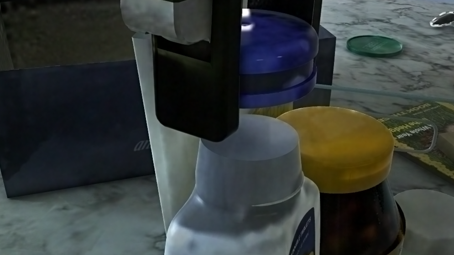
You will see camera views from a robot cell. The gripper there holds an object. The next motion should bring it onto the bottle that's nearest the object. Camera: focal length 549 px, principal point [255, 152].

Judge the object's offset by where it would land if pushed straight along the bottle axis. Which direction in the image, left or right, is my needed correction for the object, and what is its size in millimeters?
Right, 1.8 mm

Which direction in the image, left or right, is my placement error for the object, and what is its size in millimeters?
Left, 1.8 mm

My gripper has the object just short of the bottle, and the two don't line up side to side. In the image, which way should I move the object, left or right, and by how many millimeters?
Right, 1.8 mm

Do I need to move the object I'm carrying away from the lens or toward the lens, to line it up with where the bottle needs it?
I need to move it away from the lens.

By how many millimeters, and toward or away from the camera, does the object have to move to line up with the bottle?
5.2 mm away from the camera.

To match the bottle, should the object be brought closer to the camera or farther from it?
Farther
